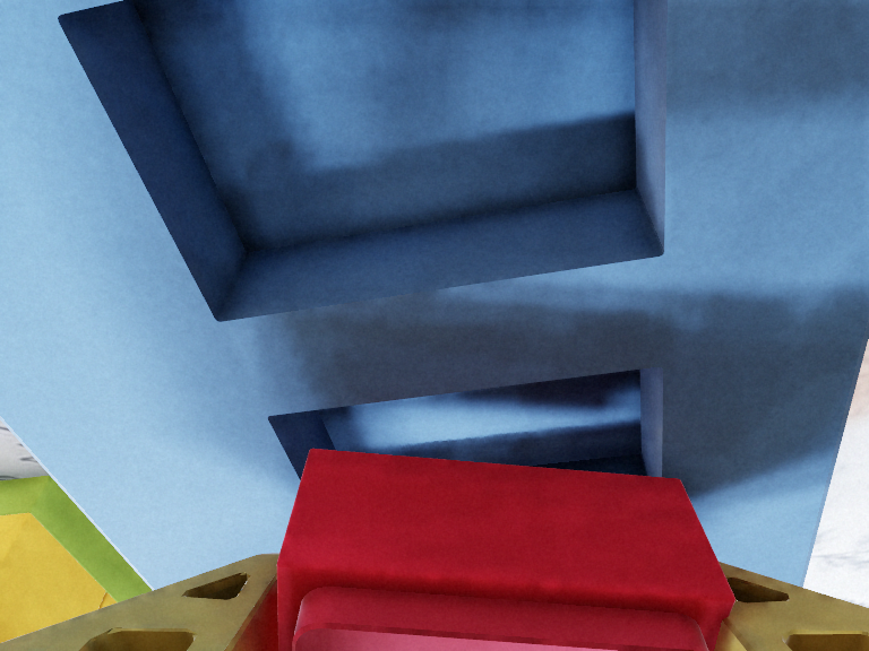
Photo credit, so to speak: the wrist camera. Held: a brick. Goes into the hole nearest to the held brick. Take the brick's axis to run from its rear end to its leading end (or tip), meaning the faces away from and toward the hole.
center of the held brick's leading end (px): (481, 553)
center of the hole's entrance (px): (478, 476)
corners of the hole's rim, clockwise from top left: (266, 416), (663, 366), (661, 529), (341, 558)
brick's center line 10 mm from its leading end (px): (485, 613)
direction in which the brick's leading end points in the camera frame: [0.02, -0.46, 0.89]
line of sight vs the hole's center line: 52°
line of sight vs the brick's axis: 46°
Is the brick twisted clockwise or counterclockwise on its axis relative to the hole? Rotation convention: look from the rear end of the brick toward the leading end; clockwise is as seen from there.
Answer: clockwise
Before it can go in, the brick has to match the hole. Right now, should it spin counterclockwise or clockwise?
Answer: counterclockwise
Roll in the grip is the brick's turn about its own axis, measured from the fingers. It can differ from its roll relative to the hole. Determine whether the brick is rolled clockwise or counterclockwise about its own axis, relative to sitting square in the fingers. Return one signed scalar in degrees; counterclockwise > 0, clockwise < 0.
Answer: -6
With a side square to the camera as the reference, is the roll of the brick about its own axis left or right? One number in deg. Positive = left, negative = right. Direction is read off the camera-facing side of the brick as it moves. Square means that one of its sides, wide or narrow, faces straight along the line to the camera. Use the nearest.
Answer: -10
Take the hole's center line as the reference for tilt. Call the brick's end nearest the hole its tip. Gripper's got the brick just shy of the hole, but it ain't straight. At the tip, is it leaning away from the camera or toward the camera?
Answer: Away
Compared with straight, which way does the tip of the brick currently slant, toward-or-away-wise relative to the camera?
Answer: Away from the camera
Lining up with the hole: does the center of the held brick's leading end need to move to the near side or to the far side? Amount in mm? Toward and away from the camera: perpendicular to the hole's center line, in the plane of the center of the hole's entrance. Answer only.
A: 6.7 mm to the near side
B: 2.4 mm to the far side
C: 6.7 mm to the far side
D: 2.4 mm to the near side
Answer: A
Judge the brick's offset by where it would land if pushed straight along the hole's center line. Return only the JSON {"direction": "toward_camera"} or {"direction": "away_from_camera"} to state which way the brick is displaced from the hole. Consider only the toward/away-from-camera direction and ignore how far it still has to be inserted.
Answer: {"direction": "away_from_camera"}
